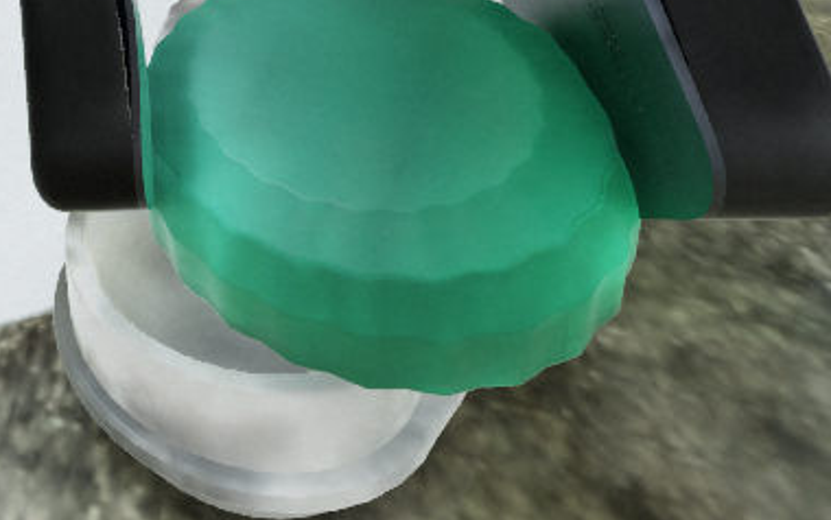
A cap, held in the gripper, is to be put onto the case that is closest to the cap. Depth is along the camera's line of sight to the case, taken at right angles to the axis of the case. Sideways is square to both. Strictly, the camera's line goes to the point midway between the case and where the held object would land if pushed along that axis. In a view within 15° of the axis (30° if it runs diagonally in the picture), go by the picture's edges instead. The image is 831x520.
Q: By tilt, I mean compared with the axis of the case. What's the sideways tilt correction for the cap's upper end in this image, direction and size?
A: Right, 4°
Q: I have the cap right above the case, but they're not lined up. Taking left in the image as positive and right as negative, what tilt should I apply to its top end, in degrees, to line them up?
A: -4°
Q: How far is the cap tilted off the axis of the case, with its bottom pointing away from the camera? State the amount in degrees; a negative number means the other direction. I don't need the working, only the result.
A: 12
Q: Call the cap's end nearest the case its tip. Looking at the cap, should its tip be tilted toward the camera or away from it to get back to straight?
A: toward
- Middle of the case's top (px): (233, 240)
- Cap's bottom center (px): (356, 178)
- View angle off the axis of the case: 48°
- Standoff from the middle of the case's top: 6.9 mm
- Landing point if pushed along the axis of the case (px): (354, 251)
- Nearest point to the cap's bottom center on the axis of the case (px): (232, 169)
